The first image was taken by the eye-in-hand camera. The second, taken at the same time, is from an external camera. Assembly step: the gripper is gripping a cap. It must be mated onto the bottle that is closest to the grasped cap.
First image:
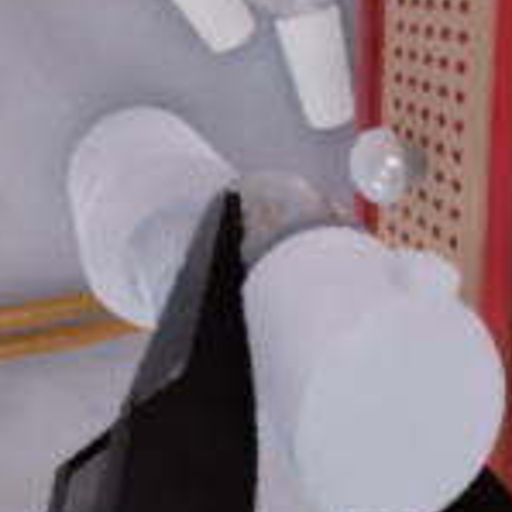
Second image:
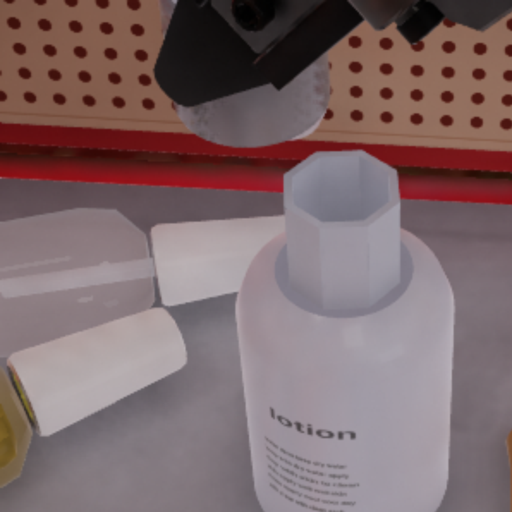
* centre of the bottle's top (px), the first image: [206, 299]
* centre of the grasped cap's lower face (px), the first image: [258, 247]
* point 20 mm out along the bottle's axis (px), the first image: [239, 362]
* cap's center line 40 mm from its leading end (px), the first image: [383, 391]
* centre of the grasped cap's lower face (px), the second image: [253, 100]
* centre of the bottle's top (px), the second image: [341, 188]
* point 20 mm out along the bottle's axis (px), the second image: [338, 91]
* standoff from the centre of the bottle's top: 13.2 mm
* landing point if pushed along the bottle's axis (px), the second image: [258, 163]
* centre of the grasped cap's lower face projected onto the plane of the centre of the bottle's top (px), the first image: [234, 217]
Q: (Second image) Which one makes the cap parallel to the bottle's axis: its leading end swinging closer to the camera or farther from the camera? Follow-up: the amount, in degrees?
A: 0°
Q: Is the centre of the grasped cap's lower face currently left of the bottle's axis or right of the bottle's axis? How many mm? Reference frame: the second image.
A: left, 13.4 mm
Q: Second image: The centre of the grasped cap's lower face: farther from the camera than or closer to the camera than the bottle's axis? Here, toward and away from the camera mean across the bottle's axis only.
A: farther
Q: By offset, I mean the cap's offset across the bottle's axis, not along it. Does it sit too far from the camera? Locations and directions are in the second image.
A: Yes.
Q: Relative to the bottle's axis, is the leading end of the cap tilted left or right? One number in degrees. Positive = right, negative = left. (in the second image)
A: +1
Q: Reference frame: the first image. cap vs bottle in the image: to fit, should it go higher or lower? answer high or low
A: low
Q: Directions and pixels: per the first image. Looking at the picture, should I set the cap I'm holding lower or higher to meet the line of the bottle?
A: lower
